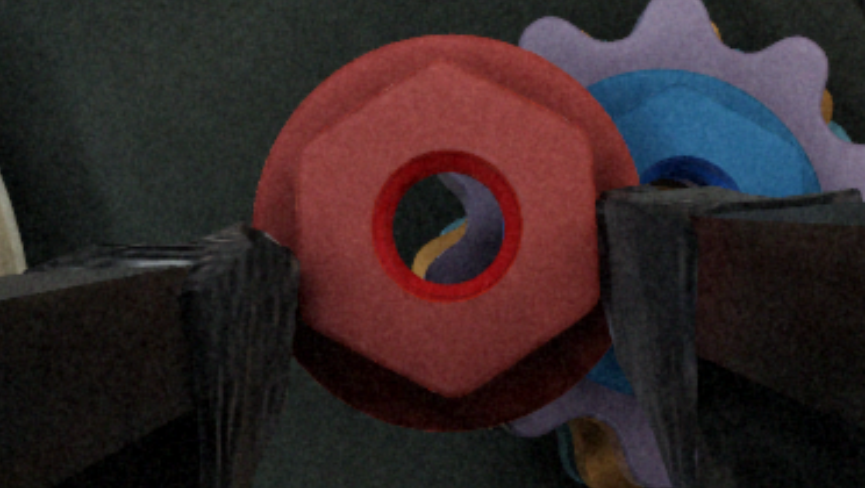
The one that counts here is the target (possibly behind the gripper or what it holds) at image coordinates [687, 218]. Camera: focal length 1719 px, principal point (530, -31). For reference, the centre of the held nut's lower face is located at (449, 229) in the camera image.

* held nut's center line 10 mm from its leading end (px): (447, 226)
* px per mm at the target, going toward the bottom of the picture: 10.2
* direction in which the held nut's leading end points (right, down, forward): [-0.03, 0.17, 0.98]
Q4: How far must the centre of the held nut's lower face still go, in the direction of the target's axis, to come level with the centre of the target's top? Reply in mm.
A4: Unclear from nearly end-on: roughly 6 to 24 mm. A look from the side would settle it.
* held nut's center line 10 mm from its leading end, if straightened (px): (454, 218)
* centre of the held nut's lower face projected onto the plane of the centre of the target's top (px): (443, 243)
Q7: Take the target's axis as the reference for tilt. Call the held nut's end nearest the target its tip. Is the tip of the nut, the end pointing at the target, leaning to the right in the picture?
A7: Yes
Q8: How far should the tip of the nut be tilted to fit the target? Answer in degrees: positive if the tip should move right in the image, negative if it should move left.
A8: -3°
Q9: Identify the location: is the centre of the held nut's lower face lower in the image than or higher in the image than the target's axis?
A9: lower
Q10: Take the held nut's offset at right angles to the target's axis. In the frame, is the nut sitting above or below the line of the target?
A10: Below
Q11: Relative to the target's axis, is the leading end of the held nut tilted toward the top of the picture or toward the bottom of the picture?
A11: up
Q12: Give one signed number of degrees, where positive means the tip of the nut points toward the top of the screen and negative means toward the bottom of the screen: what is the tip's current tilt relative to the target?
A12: 4
